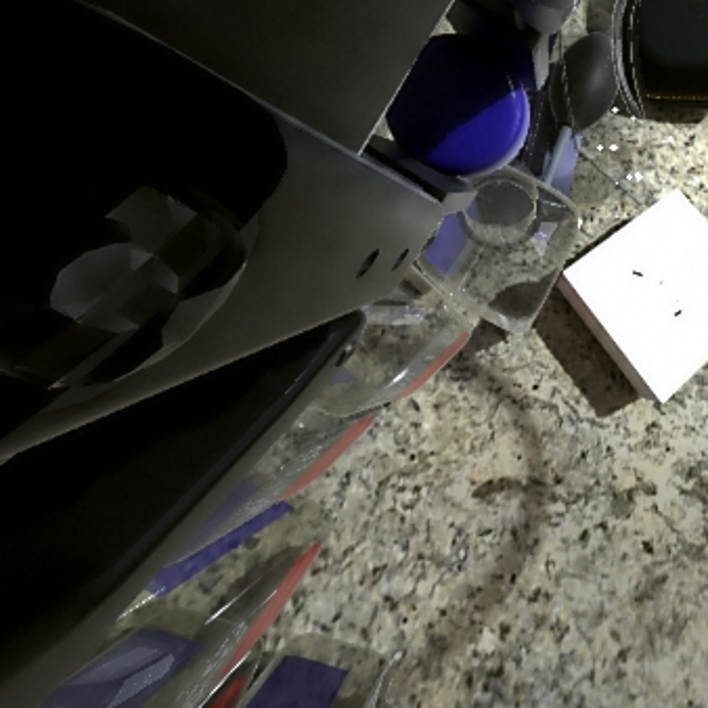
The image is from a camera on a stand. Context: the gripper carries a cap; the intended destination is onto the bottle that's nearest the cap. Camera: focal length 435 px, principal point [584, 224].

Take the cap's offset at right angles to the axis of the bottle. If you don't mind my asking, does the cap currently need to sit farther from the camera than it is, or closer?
closer
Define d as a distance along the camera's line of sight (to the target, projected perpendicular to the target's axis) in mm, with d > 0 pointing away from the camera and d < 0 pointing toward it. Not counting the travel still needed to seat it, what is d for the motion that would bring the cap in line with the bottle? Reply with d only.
-7.0
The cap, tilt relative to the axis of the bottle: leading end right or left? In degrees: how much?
8° right
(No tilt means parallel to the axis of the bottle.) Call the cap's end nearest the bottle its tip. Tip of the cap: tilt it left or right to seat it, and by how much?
Left by 8°
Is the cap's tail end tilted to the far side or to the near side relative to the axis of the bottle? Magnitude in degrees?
22° to the near side
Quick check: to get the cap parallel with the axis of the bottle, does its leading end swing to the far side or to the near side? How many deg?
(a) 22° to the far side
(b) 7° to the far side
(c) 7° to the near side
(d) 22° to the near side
d
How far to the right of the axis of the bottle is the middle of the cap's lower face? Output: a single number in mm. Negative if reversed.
-5.5
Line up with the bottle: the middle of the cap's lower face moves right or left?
Right
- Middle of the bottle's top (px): [498, 190]
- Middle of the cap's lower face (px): [468, 116]
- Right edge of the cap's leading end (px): [529, 110]
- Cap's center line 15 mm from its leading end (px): [456, 106]
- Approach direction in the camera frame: [-0.16, 0.29, 0.94]
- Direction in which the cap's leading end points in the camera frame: [-0.08, -0.10, 0.99]
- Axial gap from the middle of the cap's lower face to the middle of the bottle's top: 35.7 mm
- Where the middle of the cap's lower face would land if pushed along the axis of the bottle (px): [479, 173]
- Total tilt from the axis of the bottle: 23°
